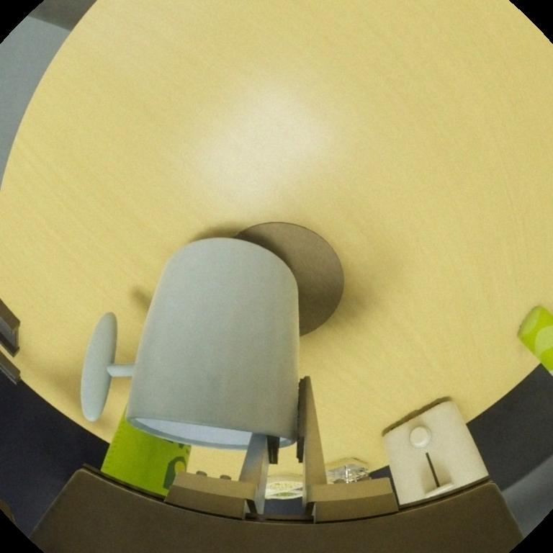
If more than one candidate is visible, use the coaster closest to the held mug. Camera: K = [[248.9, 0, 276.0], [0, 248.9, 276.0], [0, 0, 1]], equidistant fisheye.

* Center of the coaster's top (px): (276, 290)
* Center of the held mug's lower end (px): (228, 292)
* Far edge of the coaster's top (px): (267, 340)
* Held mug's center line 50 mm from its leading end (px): (218, 361)
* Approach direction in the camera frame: [-0.01, -0.47, 0.88]
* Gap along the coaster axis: 19.3 mm
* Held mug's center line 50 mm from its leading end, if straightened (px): (214, 346)
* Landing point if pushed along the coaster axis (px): (232, 278)
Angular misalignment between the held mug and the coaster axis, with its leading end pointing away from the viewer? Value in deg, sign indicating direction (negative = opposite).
-15.7
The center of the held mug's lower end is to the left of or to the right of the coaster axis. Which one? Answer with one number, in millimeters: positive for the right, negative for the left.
-33.0
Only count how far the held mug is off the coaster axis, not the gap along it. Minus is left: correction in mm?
33.0 mm
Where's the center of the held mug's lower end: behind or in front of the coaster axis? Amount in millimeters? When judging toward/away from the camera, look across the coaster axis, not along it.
In front, 4.8 mm
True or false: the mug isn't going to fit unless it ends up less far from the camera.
False
